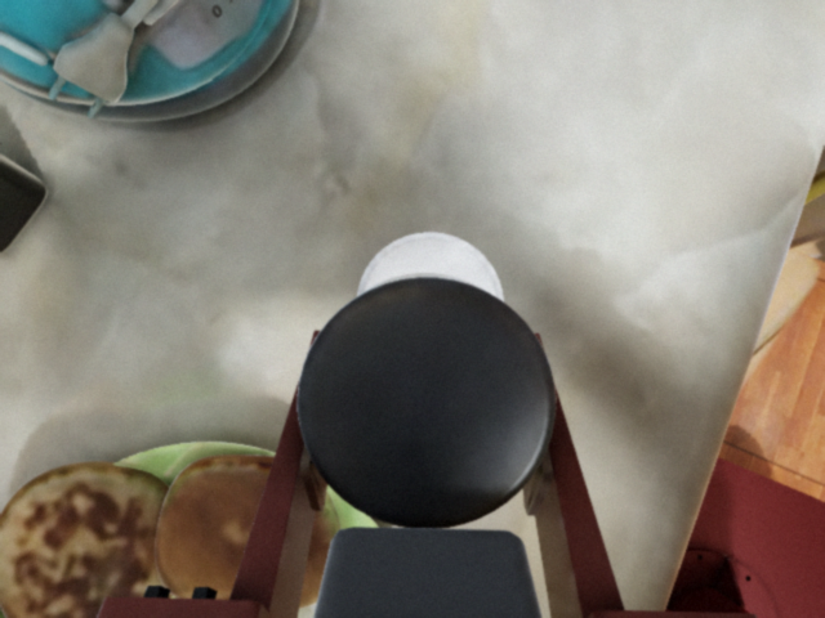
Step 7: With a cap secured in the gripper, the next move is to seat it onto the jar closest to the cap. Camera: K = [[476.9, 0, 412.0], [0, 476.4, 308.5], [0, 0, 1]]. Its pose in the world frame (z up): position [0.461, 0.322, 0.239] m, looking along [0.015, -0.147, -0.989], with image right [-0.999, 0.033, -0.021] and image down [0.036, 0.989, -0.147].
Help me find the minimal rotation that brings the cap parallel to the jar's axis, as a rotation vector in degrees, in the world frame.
[15, 0, 0]

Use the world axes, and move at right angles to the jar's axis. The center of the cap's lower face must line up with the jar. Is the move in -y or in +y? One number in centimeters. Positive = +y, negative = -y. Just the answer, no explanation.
-2.10

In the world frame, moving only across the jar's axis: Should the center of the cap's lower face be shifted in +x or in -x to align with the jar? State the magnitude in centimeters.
-x, 0.22 cm

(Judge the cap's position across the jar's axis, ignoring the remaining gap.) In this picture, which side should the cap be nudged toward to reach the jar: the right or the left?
It should be nudged toward the right.

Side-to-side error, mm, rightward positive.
-1.5 mm

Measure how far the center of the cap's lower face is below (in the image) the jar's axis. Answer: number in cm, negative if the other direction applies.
2.10

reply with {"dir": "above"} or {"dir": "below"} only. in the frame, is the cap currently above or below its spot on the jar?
{"dir": "below"}

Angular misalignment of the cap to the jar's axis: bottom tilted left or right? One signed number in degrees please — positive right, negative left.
0

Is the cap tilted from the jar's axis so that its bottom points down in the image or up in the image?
Up

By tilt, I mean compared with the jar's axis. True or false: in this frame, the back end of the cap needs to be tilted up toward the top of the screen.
True
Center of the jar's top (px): [429, 303]
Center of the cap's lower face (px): [424, 378]
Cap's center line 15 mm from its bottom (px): [425, 397]
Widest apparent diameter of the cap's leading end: 212 px
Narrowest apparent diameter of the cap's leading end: 205 px
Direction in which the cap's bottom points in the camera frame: [0.01, -0.12, 0.99]

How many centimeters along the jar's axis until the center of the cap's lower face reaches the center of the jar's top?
Hard to tell when looking along the axis: probably 1.50 to 3.00 cm. A look from the side would settle it.
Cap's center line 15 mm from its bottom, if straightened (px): [425, 378]
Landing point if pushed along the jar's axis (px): [424, 378]
